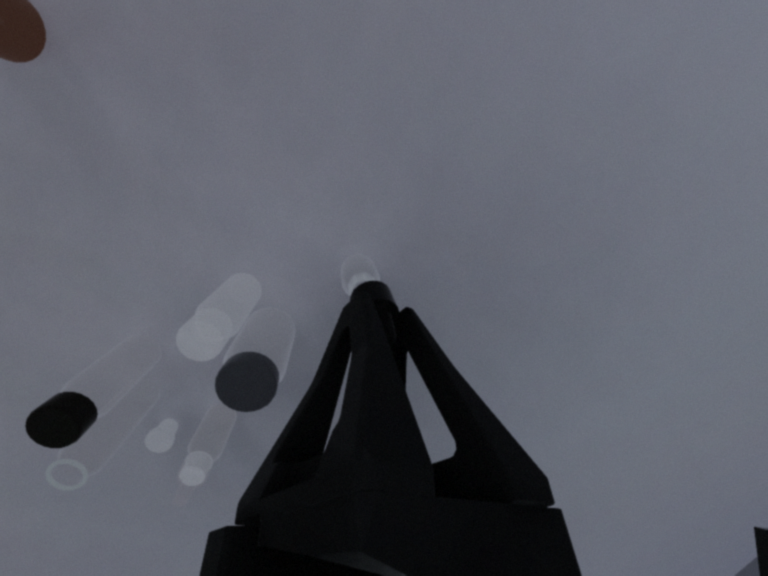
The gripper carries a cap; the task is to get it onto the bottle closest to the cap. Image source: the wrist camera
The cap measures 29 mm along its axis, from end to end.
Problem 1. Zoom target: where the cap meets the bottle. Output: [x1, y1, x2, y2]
[340, 230, 440, 330]
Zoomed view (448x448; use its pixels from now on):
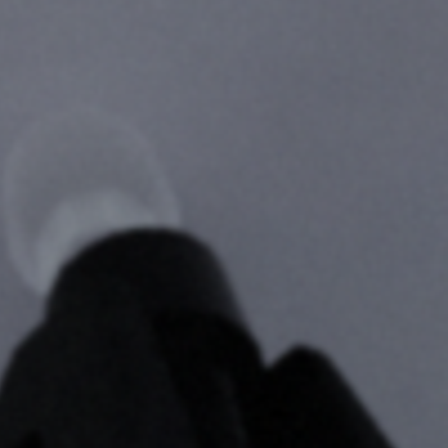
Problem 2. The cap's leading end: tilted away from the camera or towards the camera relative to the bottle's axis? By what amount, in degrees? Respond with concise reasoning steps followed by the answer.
If it were straight, the cap would be seen about 19° from end-on
It's seen about 39° from end-on
Its back end leans 39 - 19 = 20° away from the camera, so its leading end points towards the camera
So: Towards, 20°
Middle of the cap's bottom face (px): (137, 304)
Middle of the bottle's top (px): (106, 278)
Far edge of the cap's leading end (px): (156, 373)
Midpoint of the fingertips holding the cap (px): (171, 350)
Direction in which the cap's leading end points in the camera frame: [-0.23, -0.57, 0.79]
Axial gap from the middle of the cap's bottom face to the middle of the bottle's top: 11.4 mm
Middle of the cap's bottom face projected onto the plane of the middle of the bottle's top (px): (126, 270)
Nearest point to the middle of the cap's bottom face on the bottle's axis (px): (115, 313)
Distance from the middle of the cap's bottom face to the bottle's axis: 2.3 mm
